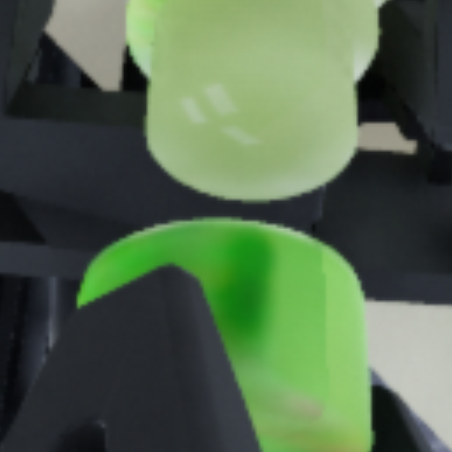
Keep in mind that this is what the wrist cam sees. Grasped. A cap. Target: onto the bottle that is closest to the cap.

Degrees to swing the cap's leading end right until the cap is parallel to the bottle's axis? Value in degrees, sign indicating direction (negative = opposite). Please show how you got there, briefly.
Leading end at x=222, y=297
10 mm back along its center line: x=220, y=382
If it were straight, that would be at x=220, y=381
The difference has a component of 0.1 px right
At about 9.88 px/mm, that's 0.1 / 9.88 = 0.0 mm
Its tail end leans asin(0.0 / 10) = 0° that way
So: 0
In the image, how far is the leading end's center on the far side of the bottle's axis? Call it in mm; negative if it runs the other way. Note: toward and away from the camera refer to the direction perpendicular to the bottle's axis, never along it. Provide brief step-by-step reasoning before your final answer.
Leading end at x=222, y=297, bottle at x=252, y=137
Gap along the axis ≈ 19.7 mm
Pushed straight on, it lands at x=226, y=153
Its miss has a component of 16.8 px to the far side
Scale that way ≈ 5.58 px/mm
Offset = 16.8 / 5.58 = 3.0 mm
So: 3.0
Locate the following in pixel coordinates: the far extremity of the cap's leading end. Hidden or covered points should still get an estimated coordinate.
x=222, y=363
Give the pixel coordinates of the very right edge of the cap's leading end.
x=363, y=299
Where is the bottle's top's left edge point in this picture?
x=144, y=135
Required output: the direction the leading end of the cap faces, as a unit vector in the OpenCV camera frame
[-0.01, -0.82, 0.57]
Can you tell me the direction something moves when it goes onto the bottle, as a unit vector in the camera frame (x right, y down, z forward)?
[-0.01, -0.80, 0.59]
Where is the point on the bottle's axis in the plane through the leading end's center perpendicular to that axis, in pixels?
x=250, y=282
